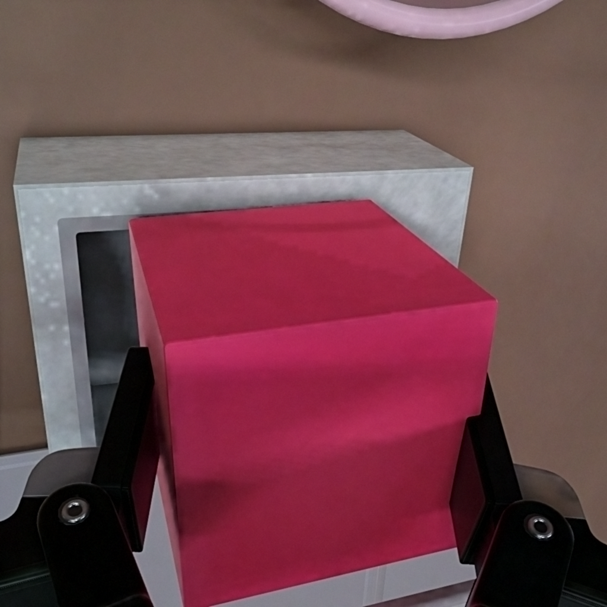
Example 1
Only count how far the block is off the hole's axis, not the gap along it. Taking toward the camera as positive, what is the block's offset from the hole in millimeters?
2 mm
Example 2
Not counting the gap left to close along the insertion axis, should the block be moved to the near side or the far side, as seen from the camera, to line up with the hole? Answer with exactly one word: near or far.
far
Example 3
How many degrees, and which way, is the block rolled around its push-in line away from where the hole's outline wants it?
2° counterclockwise.
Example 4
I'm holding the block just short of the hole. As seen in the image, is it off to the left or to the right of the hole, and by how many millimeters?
To the right, 13 mm
